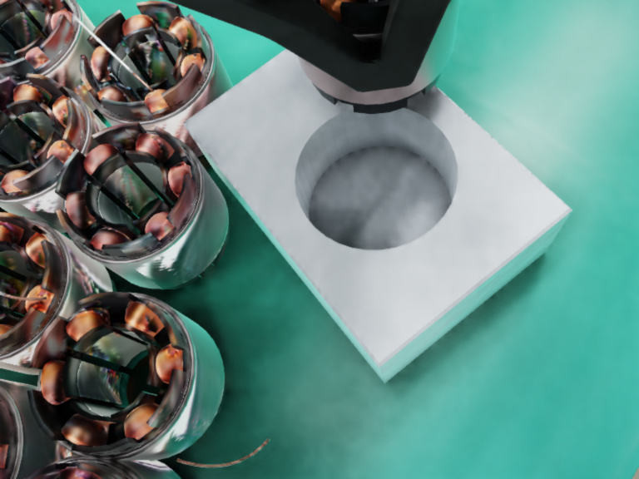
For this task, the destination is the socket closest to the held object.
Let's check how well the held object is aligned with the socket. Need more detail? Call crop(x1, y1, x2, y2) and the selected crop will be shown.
crop(200, 0, 580, 380)
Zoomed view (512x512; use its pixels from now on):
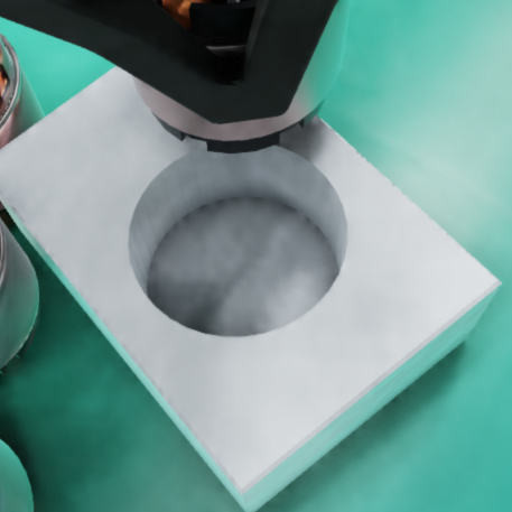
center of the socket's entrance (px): [235, 234]
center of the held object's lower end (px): [236, 72]
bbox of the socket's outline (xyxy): [128, 140, 347, 336]
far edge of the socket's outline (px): [226, 141]
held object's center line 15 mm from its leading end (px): [233, 23]
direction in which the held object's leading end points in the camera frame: [0.13, 0.35, 0.93]
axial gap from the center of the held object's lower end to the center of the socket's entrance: 9.3 mm
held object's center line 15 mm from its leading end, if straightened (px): [232, 23]
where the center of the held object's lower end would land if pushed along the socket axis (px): [238, 99]
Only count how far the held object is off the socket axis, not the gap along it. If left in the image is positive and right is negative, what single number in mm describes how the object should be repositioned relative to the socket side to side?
+3.6 mm
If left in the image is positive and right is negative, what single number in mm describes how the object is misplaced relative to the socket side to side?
-3.6 mm
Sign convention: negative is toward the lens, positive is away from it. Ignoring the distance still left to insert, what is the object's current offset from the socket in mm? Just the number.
34.1
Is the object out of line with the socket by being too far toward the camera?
No
